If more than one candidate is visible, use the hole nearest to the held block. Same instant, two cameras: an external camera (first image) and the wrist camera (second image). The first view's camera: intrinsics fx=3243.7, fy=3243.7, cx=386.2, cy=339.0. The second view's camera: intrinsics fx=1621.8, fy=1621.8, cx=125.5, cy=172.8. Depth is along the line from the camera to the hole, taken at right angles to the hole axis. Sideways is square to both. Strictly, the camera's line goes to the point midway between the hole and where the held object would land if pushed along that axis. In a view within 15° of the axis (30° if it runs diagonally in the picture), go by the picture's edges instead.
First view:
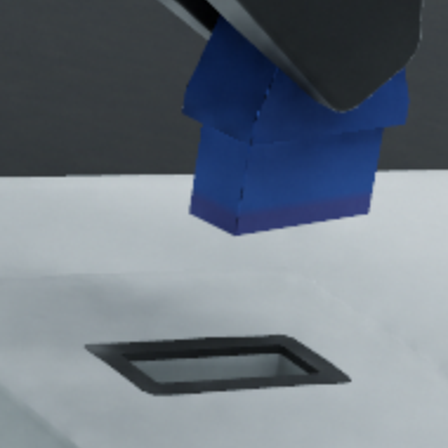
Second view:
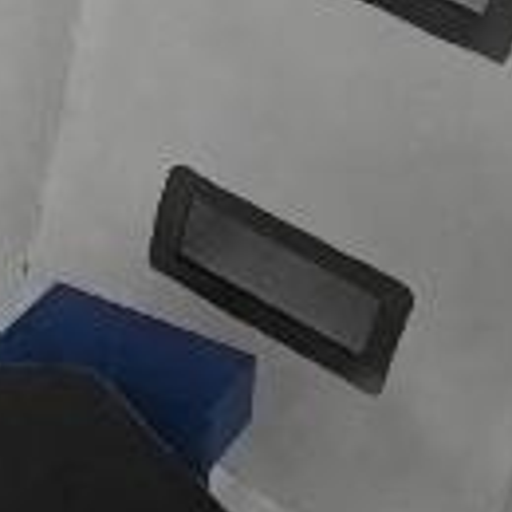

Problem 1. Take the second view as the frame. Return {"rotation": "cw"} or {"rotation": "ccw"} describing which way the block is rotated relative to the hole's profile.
{"rotation": "ccw"}

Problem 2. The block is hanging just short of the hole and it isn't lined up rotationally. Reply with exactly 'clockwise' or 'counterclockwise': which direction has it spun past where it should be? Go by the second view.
counterclockwise

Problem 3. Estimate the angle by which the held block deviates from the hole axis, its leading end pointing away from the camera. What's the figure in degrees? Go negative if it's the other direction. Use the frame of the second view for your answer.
0

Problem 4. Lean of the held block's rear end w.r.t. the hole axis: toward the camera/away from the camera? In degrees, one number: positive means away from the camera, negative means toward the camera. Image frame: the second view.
0

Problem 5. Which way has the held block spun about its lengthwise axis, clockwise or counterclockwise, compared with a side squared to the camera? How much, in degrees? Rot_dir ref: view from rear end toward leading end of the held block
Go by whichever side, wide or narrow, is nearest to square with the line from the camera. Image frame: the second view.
31° counterclockwise
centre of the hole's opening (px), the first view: [221, 363]
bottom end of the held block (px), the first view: [279, 213]
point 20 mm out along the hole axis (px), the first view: [259, 172]
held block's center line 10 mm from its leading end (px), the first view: [296, 116]
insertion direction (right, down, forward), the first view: [-0.20, 0.92, 0.33]
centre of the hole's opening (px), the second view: [273, 278]
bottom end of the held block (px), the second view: [152, 349]
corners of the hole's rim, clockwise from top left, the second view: [190, 194], [382, 300], [358, 363], [173, 257]
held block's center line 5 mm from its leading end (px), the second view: [120, 383]
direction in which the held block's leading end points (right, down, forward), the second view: [0.51, -0.45, 0.73]
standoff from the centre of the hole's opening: 16.0 mm
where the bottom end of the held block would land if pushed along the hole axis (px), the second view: [248, 256]
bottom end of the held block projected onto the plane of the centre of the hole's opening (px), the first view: [249, 365]
